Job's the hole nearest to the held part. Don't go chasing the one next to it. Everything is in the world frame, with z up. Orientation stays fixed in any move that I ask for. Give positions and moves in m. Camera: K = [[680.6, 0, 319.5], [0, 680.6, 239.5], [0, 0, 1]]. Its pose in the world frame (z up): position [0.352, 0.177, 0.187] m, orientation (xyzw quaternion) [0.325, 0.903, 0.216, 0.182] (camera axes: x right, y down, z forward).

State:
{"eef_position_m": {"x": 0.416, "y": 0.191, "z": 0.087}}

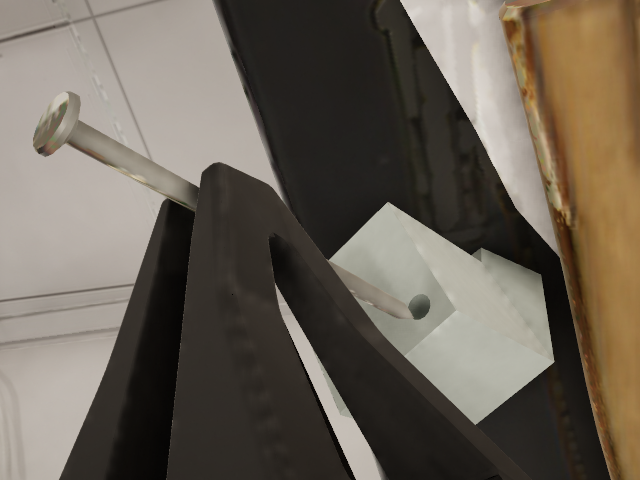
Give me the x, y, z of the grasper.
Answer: {"x": 0.416, "y": 0.191, "z": 0.087}

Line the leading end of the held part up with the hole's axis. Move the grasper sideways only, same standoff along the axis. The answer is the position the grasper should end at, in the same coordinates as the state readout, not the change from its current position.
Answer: {"x": 0.416, "y": 0.189, "z": 0.084}

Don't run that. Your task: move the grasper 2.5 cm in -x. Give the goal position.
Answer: {"x": 0.391, "y": 0.191, "z": 0.087}
